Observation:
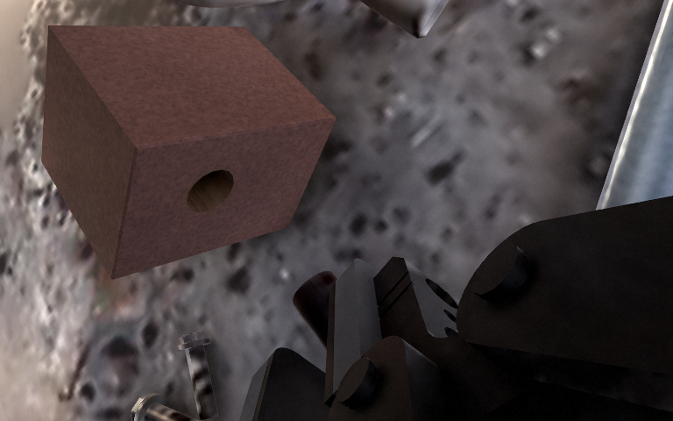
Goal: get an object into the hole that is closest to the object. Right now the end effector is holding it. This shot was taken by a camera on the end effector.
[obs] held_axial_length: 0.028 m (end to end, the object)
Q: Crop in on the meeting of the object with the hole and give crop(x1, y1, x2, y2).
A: crop(150, 110, 390, 350)
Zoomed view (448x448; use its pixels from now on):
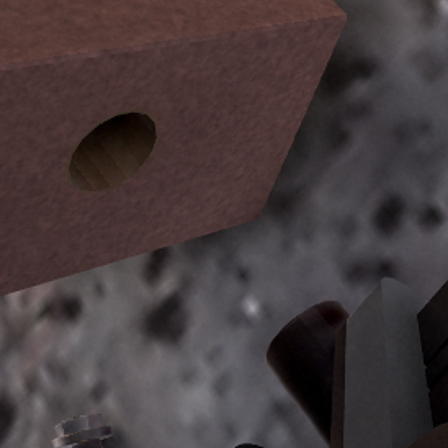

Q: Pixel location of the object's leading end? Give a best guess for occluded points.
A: (302, 331)

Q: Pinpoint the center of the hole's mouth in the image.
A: (113, 152)

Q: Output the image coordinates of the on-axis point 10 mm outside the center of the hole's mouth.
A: (160, 213)

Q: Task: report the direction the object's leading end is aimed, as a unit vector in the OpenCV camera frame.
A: [-0.59, -0.69, 0.42]

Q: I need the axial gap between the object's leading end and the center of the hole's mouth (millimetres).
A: 29 mm

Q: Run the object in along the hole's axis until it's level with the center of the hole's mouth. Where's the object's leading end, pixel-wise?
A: (157, 148)

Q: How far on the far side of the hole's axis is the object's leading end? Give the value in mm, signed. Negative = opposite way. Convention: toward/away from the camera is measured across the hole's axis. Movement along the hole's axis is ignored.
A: 5
